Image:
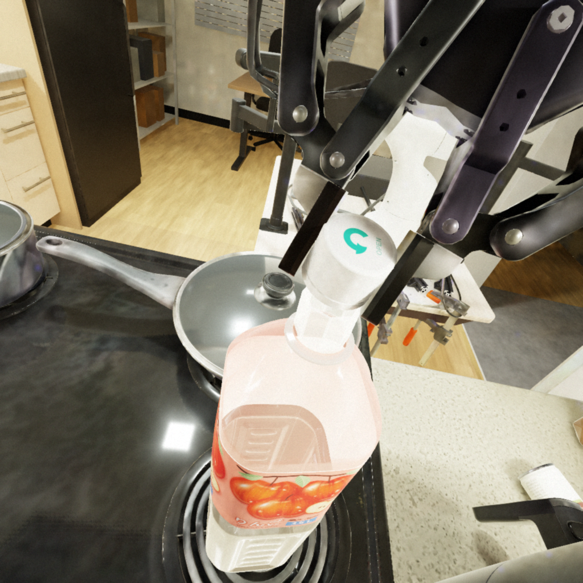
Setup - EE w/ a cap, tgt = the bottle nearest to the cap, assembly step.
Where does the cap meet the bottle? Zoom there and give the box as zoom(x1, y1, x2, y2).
zoom(290, 230, 450, 390)
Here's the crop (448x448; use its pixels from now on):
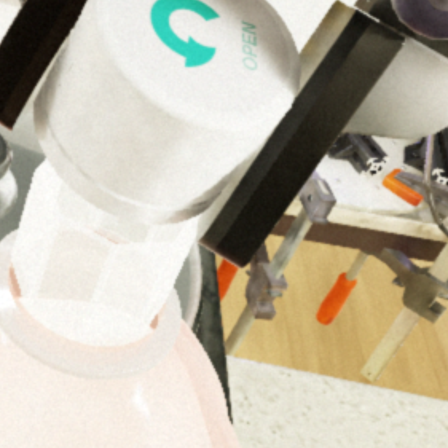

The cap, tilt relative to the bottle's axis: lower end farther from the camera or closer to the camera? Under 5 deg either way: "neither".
farther

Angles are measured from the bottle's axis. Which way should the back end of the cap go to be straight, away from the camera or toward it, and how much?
Away from the camera, 12 degrees.
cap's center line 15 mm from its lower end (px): (174, 70)
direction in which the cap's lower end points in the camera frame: [-0.28, 0.54, 0.79]
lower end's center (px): (131, 133)
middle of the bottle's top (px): (120, 189)
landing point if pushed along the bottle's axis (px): (120, 165)

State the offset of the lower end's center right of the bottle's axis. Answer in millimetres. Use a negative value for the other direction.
-1

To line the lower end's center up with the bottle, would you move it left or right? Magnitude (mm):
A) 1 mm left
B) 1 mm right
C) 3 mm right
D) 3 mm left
B

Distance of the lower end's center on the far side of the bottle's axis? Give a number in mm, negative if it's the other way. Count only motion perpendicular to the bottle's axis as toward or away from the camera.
5

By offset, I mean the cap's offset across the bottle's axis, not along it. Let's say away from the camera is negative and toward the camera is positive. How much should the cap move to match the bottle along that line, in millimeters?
+5 mm
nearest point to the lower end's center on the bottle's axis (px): (132, 157)
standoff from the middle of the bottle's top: 6 mm

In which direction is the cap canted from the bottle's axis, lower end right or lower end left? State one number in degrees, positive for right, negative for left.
-10

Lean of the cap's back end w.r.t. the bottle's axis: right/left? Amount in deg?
10 deg right
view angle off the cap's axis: 44 deg
